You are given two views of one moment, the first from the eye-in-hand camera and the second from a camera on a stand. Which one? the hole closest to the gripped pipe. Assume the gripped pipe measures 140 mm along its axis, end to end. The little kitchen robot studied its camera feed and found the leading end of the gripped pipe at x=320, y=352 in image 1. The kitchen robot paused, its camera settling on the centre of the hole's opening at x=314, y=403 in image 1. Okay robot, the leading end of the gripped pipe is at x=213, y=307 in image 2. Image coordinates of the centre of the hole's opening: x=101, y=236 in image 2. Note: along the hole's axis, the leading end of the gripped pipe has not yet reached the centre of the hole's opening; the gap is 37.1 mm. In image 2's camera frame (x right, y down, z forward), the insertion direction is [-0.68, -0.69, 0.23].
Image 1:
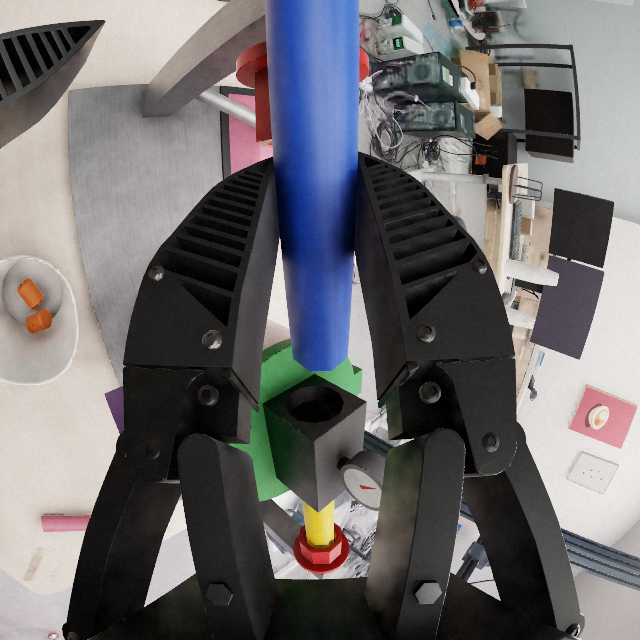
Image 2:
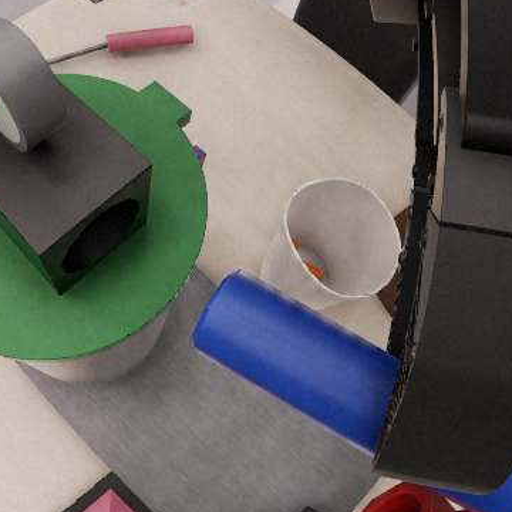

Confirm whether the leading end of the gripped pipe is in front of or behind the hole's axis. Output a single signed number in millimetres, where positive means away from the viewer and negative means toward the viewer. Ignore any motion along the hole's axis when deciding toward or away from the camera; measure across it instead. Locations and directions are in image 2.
-8.9
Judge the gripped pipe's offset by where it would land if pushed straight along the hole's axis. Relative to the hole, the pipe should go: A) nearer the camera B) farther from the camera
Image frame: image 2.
B
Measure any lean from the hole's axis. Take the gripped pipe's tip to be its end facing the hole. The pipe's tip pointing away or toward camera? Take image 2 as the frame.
away
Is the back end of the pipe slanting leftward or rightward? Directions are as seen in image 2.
It slants rightward.
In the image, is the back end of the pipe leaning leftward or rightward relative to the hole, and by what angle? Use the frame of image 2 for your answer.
Rightward, 14°
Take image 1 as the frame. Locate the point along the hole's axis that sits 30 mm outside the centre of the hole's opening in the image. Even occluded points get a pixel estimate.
x=312, y=352
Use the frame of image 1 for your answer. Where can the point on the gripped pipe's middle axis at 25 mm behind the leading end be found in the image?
x=319, y=305
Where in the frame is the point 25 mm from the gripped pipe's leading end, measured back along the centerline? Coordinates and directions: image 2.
x=299, y=358
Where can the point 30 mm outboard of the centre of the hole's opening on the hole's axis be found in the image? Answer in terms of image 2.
x=174, y=312
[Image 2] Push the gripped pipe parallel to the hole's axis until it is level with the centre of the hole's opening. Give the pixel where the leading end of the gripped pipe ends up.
x=114, y=208
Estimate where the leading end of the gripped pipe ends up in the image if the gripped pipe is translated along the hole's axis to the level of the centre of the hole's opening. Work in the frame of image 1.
x=321, y=418
